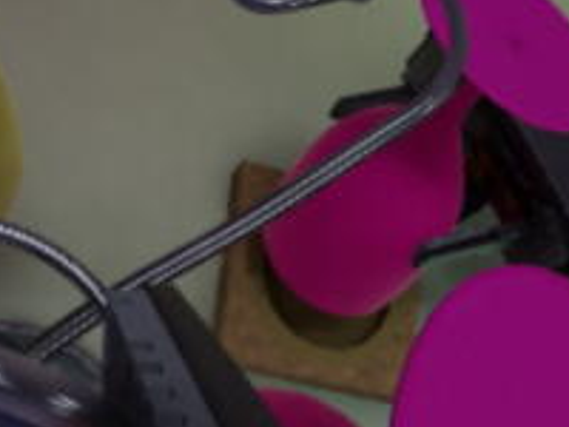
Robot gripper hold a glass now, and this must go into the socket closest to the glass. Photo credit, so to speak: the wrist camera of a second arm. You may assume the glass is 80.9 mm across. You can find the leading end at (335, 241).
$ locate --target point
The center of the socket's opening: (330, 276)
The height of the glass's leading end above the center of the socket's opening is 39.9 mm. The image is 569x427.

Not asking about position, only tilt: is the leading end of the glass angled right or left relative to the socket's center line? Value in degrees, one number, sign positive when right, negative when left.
-1

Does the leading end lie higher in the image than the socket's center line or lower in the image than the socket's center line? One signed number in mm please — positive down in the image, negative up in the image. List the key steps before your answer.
Leading end at (335, 241), socket at (330, 276)
Gap along the axis ≈ 39.9 mm
Pushed straight in, it lands at (306, 262)
Its miss has a component of 13.7 px up in the image
Scale that way ≈ 1.75 px/mm
Offset = 13.7 / 1.75 = 7.8 mm
=> -7.8

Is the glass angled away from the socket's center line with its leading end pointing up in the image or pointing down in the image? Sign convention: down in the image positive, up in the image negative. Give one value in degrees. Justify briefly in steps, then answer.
Leading end at (335, 241)
50 mm back along its center line: (378, 195)
If it were straight, that would be at (378, 210)
The difference has a component of 16.2 px up in the image
At about 2.1 px/mm, that's 16.2 / 2.1 = 7.7 mm
Its tail end leans asin(7.7 / 50) = 9° that way, so its leading end points down in the image
=> +9
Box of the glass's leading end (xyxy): [262, 173, 403, 316]
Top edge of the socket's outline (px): (323, 207)
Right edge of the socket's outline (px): (392, 280)
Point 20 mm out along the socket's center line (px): (344, 267)
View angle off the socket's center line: 28°
